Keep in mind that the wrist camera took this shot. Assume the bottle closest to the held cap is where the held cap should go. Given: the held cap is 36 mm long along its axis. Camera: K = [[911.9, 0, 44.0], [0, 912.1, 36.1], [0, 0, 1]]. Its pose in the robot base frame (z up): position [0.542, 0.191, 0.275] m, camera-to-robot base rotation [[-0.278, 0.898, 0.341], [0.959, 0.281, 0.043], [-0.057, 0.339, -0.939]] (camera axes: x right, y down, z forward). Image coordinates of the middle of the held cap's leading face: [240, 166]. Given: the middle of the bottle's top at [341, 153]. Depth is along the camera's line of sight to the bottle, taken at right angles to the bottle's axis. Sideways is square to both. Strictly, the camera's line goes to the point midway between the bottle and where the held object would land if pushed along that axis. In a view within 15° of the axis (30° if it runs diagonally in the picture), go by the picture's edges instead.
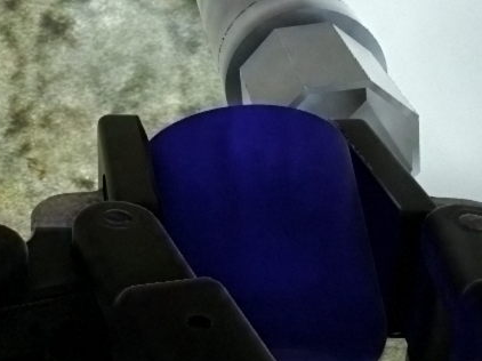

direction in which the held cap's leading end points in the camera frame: [0.02, -0.76, 0.65]
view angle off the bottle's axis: 30 deg
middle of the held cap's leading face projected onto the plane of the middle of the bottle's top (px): [229, 129]

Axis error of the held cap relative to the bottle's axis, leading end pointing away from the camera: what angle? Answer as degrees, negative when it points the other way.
-28

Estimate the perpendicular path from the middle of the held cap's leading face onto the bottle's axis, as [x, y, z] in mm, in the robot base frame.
[-1.6, 21.7, 0.0]

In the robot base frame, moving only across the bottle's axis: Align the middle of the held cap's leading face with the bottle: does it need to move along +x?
no

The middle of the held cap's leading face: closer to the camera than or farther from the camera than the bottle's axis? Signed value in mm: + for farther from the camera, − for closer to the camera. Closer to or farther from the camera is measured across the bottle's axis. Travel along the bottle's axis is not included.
-13

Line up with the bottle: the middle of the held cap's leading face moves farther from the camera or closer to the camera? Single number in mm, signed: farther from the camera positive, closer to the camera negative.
13

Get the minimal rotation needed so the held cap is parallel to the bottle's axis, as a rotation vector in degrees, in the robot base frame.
[10, -28, 0]

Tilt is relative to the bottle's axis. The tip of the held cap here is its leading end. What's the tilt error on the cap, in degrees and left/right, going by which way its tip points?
11° right

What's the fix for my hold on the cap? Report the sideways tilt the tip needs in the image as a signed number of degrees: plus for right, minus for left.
-11°
